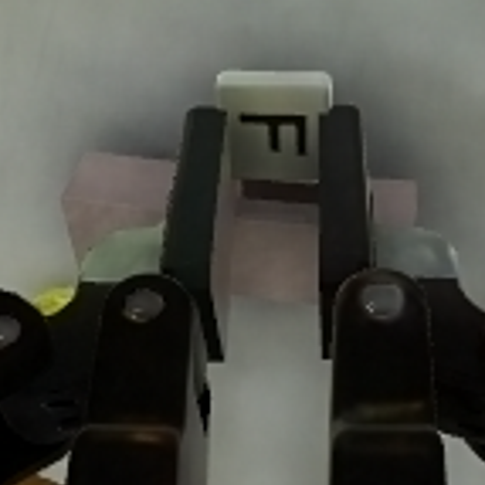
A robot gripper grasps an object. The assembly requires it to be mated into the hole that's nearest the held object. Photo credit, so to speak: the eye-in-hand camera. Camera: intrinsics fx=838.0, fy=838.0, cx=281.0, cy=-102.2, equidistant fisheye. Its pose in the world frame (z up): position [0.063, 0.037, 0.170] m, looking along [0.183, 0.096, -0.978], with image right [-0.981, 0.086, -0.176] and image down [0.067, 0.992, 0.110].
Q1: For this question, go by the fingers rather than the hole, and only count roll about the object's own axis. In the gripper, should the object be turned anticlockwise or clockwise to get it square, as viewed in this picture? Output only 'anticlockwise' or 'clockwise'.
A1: anticlockwise

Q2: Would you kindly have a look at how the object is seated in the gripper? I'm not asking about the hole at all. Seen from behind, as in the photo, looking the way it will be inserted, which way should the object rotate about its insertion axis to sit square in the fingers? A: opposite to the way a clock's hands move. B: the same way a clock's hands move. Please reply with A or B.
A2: A

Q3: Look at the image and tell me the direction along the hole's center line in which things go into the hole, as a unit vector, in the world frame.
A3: [0.10, 0.96, -0.27]

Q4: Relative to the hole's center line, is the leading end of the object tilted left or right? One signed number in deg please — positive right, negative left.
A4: -1

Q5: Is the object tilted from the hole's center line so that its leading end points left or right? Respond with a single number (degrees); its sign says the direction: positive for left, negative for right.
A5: 1

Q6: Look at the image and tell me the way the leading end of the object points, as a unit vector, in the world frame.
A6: [0.08, 0.99, -0.13]

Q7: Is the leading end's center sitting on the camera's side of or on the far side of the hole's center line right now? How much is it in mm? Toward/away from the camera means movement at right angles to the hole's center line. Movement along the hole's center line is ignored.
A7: Camera's side, 5.9 mm

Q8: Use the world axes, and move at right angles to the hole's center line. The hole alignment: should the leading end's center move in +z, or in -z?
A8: -z

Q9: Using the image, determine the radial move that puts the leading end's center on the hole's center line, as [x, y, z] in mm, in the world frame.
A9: [-1.4, -1.5, -6.0]

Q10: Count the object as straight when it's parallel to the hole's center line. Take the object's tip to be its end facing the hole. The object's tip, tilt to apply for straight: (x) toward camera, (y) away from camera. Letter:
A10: y

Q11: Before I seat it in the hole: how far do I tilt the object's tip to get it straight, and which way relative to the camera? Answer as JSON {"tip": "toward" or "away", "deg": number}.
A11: {"tip": "away", "deg": 8}

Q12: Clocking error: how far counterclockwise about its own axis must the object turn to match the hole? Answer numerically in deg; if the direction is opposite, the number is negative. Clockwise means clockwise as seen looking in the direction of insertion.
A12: -4
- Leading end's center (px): [276, 175]
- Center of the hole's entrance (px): [290, 192]
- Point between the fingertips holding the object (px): [274, 146]
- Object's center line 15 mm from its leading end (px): [273, 99]
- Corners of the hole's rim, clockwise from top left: [240, 177], [345, 186], [342, 206], [234, 197]
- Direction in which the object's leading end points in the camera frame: [0.03, 0.97, 0.23]
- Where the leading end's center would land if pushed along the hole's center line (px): [278, 214]
